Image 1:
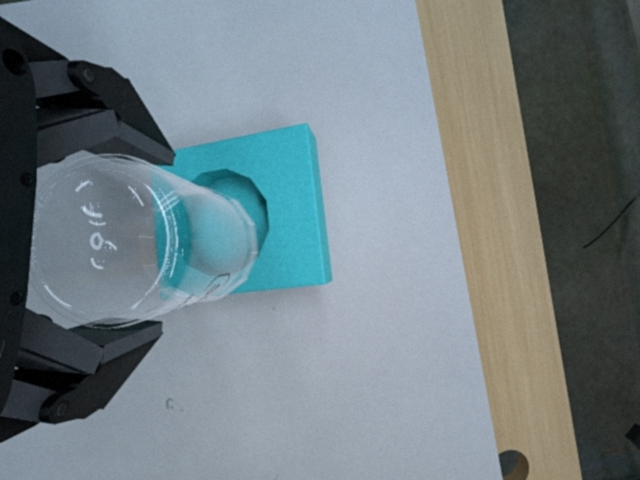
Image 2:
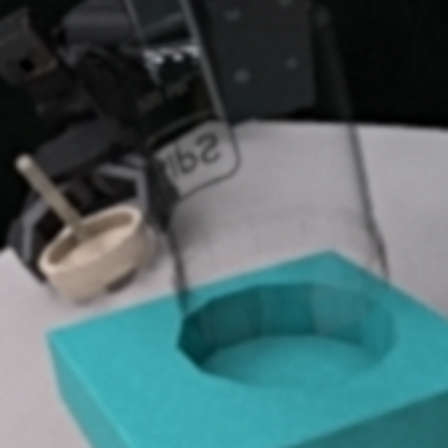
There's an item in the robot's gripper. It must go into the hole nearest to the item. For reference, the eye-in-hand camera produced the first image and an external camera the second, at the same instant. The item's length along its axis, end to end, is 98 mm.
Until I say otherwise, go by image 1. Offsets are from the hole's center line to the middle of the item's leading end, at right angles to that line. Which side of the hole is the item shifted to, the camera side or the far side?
The far side, 4.9 mm.
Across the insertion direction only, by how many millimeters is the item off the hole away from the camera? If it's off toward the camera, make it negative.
+4.9 mm
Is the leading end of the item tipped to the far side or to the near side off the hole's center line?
Far side
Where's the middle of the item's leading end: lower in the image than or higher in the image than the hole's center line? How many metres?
0.0170 m lower
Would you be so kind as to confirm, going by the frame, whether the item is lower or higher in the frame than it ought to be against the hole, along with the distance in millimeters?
Lower, 17.0 mm
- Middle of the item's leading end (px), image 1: (204, 245)
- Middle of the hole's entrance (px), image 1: (218, 222)
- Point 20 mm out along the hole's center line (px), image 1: (202, 219)
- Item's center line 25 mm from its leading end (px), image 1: (187, 244)
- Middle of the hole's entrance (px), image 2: (287, 328)
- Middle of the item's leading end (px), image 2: (285, 290)
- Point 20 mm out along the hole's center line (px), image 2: (283, 274)
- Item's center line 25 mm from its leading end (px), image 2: (270, 226)
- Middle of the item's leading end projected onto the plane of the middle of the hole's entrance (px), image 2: (286, 305)
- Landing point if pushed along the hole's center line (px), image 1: (209, 245)
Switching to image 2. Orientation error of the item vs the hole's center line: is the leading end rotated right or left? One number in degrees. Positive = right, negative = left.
+7
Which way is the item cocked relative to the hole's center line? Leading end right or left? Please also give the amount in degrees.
7° right
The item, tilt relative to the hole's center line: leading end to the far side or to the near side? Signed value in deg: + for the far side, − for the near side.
+3
